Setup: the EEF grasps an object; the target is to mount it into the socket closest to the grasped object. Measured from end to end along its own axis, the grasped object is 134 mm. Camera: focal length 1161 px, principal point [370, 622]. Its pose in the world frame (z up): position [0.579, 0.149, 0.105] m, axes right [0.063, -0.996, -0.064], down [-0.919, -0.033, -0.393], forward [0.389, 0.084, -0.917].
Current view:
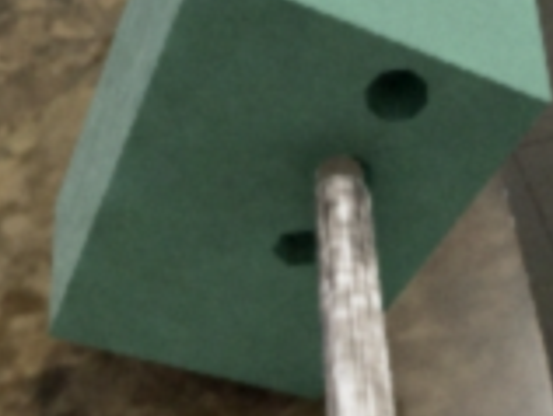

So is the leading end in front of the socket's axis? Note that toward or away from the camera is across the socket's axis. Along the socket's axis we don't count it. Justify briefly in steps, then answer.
Leading end at [338, 168], socket at [344, 178]
Gap along the axis ≈ 4.3 mm
Pushed straight in, it lands at [337, 151]
Its miss has a component of 27.7 px toward the viewer
Scale that way ≈ 4.05 px/mm
Offset = 27.7 / 4.05 = 6.8 mm
Answer: Yes

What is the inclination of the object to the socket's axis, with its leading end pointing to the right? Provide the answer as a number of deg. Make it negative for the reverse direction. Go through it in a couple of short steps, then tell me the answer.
Leading end at [338, 168]
50 mm back along its center line: [359, 397]
If it were straight, that would be at [354, 397]
The difference has a component of 5.3 px to the right
At about 6.02 px/mm, that's 5.3 / 6.02 = 0.9 mm
Its rear end leans asin(0.9 / 50) = 1° that way, so its leading end points to the left
Answer: -1

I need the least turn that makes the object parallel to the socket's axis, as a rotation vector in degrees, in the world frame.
[0, 0, -1]

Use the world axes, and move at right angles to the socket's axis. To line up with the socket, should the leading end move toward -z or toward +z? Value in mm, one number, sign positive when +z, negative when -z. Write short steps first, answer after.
Move to the right ≈ 0.9 mm, along [0.13, -0.99, -0.04]
Move away from the viewer ≈ 6.8 mm, along [0.00, 0.04, -1.00]
z: 0.9 × -0.04 + 6.8 × -1.0 = -6.8 mm
Answer: -6.8
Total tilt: 1°
